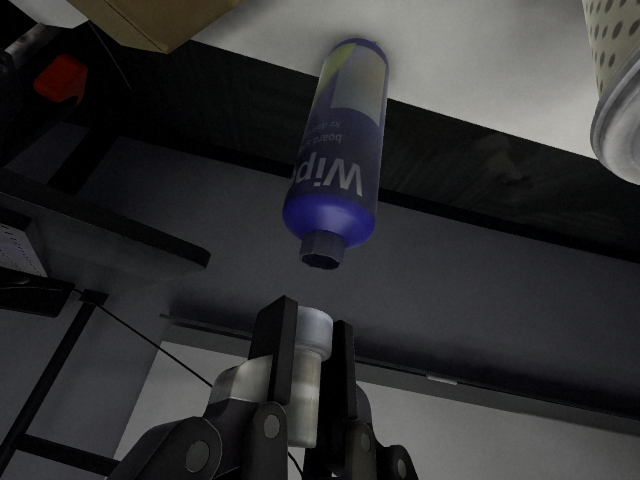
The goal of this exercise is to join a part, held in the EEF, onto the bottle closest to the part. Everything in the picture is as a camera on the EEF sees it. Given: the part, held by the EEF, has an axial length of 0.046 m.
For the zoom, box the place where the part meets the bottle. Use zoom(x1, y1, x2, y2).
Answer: zoom(220, 220, 480, 480)
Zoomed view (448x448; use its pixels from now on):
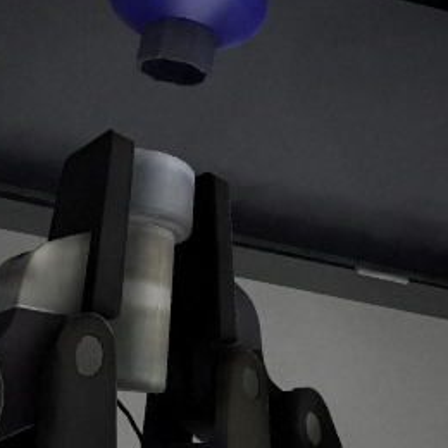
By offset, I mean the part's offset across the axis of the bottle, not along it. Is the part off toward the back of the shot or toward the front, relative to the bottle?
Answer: Toward the back
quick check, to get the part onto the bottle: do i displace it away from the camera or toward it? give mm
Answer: toward the camera, 2 mm
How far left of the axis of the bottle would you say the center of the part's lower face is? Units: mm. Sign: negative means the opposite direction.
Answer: 3
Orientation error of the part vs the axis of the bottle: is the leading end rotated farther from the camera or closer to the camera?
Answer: farther
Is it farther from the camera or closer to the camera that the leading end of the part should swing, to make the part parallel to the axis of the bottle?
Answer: closer
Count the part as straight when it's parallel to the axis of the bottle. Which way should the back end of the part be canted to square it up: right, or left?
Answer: It should be canted left.
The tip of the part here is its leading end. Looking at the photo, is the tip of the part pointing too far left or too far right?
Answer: It's pointing too far left.
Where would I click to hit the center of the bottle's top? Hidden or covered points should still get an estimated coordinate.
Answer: (172, 72)
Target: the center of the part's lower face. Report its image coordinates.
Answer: (141, 172)
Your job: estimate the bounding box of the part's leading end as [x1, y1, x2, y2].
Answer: [88, 147, 194, 193]
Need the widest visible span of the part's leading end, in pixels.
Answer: 107
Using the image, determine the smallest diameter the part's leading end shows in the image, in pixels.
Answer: 44
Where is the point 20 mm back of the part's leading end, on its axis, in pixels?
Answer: (132, 252)
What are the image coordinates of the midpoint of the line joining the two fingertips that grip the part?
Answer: (146, 168)
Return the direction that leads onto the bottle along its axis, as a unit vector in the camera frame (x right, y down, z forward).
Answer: [0.18, -0.89, 0.43]
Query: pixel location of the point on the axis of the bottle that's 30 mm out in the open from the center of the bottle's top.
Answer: (151, 177)
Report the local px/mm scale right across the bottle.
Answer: 3.4
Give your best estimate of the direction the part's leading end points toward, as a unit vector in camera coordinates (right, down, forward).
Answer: [0.06, -0.75, 0.65]
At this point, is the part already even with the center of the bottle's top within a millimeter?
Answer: no
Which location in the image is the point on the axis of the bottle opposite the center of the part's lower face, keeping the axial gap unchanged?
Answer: (152, 173)
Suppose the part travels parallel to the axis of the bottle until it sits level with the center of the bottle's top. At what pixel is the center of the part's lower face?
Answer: (161, 73)
